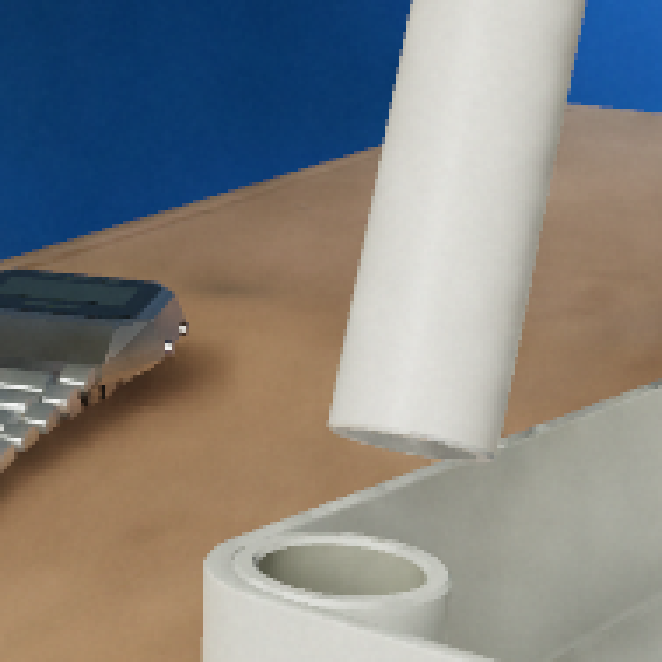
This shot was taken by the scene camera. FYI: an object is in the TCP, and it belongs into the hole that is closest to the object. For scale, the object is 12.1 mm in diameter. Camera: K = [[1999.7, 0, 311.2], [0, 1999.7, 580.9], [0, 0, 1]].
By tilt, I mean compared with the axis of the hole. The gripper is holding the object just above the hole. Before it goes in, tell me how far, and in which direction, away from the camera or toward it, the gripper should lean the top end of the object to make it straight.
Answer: 21 degrees, toward the camera
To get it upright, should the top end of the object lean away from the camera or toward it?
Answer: toward
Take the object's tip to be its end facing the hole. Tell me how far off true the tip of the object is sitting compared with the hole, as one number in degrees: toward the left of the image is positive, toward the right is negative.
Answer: 6°
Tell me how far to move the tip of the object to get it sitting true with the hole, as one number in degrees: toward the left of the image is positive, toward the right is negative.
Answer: -6°
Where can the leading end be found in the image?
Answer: (411, 445)
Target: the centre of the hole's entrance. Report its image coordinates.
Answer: (342, 566)
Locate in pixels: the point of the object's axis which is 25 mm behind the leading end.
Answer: (479, 102)
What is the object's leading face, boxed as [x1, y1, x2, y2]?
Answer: [327, 426, 495, 464]
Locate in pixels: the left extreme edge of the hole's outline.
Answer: (257, 558)
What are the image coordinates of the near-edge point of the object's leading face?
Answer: (417, 436)
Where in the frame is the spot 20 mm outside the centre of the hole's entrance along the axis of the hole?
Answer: (365, 294)
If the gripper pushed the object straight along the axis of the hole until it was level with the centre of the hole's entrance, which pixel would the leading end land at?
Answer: (399, 574)
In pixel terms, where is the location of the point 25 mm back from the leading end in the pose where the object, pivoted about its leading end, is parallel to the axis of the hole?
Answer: (444, 84)
